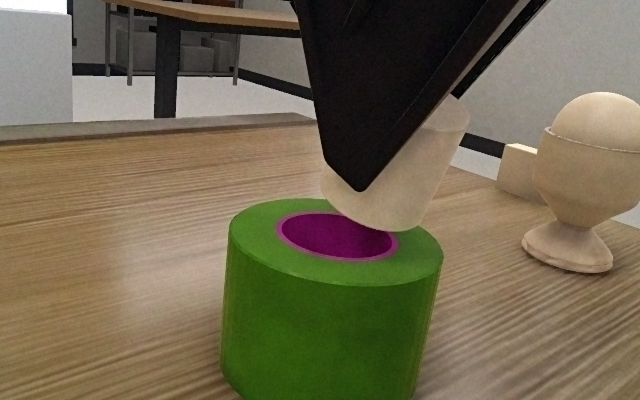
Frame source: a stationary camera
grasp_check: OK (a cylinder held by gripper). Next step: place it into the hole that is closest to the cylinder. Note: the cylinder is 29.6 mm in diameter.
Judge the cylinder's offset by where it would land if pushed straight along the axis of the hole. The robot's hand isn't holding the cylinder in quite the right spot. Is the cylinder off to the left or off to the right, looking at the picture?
It's off to the right.
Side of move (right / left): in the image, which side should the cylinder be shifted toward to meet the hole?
Left
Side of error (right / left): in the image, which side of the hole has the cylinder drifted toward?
Right
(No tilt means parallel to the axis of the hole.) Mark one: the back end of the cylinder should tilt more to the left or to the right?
left
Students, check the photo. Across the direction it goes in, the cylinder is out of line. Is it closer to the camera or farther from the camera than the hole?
Closer
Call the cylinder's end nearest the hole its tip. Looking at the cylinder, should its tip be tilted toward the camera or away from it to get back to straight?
toward
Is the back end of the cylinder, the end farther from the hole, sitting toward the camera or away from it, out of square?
Toward the camera
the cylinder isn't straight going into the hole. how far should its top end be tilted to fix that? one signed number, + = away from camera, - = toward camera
+15.2°
